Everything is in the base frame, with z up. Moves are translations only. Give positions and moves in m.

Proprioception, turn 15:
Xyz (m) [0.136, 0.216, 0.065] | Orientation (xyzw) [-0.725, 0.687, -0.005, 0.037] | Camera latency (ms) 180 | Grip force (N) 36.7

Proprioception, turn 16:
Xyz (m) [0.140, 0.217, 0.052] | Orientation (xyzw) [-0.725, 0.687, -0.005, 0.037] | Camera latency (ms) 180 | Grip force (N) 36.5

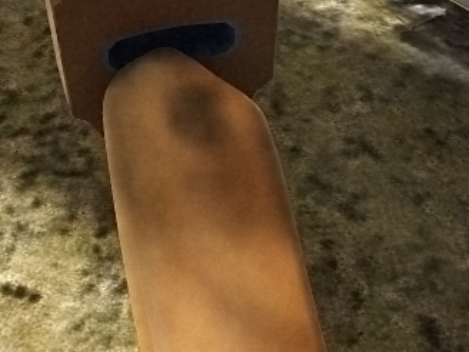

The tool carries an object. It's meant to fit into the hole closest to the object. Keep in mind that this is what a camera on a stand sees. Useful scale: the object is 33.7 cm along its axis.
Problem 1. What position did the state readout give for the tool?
[0.140, 0.217, 0.052]
